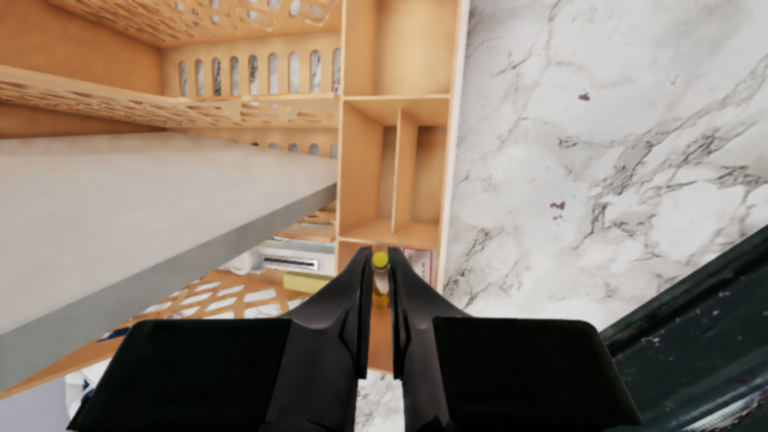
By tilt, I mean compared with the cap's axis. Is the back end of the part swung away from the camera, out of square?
No
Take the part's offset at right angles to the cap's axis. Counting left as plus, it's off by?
-3 mm
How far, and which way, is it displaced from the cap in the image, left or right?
3 mm right
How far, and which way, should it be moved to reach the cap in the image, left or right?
3 mm left
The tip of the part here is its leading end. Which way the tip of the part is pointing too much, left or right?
It points too much to the right.
